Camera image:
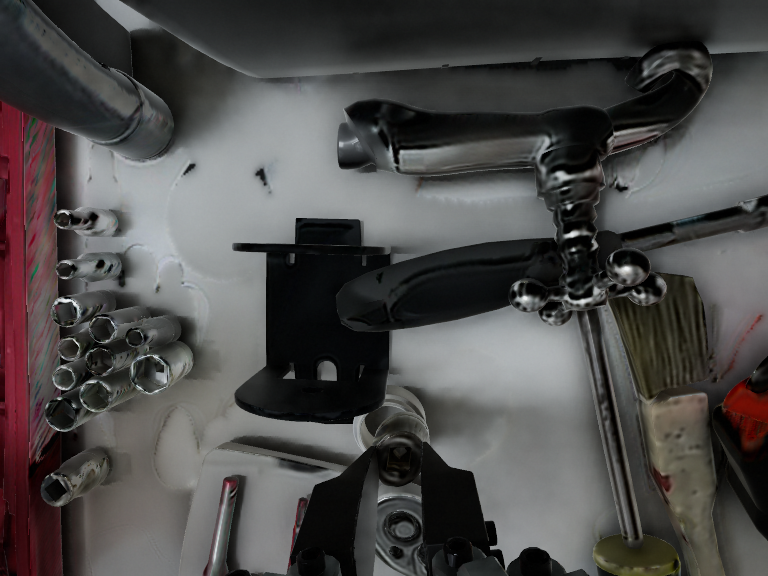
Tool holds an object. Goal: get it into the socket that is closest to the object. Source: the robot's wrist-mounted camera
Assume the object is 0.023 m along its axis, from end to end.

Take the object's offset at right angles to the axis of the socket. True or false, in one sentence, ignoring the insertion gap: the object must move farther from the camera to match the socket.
True, it must move farther from the camera.

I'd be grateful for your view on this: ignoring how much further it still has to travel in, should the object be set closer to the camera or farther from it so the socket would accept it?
farther

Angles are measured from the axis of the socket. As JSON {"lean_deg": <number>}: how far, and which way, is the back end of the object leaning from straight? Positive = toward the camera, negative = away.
{"lean_deg": 2}

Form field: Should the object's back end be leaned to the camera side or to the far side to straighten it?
The back end should be leaned 2° to the far side.

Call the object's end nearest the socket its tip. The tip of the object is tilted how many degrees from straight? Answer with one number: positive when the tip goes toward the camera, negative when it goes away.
-2°

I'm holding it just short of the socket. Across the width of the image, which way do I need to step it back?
To the left.
